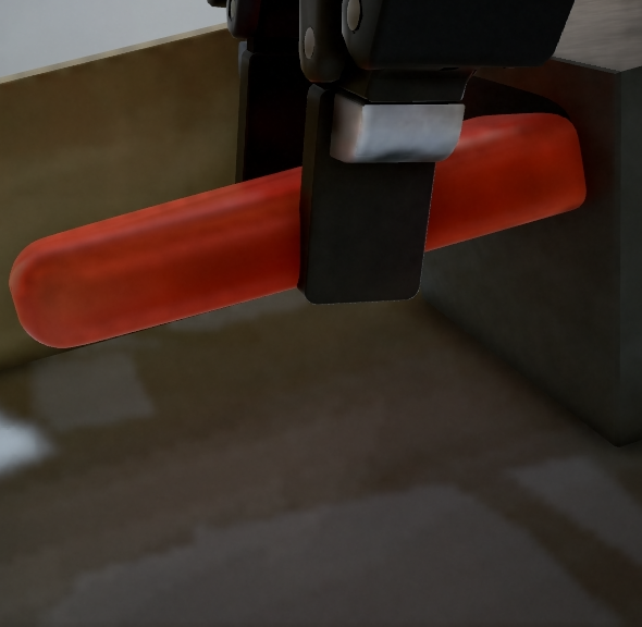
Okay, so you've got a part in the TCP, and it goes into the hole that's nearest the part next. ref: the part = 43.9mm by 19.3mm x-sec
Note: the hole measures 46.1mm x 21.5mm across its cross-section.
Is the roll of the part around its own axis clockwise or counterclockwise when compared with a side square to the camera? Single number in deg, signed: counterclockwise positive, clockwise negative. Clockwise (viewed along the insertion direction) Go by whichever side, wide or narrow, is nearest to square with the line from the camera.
-9
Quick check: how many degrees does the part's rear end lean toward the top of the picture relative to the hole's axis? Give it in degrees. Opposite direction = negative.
0
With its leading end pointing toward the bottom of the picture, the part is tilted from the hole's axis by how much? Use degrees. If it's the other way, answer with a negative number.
0
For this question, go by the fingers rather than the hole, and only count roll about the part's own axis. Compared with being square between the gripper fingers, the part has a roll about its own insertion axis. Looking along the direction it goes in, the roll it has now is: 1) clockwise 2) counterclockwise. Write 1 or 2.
2
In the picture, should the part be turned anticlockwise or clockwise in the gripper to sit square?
clockwise
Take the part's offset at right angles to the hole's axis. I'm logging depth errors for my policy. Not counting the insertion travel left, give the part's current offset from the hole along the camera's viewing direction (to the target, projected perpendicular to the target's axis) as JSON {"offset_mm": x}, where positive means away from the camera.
{"offset_mm": -3.5}
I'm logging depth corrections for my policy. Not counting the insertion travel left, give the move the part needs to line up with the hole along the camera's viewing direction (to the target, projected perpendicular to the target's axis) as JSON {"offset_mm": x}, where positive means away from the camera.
{"offset_mm": 3.5}
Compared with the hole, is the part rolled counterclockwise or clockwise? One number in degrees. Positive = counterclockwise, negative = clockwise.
13
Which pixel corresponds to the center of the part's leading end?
[521, 160]
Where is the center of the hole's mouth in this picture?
[507, 135]
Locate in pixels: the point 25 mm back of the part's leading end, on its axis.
[409, 191]
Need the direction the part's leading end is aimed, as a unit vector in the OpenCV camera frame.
[0.95, -0.28, 0.14]
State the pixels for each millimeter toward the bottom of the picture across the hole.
4.8
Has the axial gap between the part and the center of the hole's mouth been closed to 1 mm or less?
Yes
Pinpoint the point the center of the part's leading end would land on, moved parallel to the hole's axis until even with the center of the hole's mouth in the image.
[522, 159]
